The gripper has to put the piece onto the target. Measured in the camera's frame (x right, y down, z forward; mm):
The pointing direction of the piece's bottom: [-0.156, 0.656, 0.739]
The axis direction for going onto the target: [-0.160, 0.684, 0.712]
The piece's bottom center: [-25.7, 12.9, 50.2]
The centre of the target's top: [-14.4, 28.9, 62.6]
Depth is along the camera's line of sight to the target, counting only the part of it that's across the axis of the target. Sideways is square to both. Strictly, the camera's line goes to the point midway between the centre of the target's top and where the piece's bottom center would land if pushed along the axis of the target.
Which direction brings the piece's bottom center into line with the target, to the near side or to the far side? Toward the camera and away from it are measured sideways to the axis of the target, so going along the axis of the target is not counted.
Near side

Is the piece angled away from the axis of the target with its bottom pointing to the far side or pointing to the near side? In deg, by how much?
Far side, 2 deg

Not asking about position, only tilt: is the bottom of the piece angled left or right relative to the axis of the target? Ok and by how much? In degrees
Right, 1 deg

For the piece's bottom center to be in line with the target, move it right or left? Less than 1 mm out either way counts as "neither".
Right
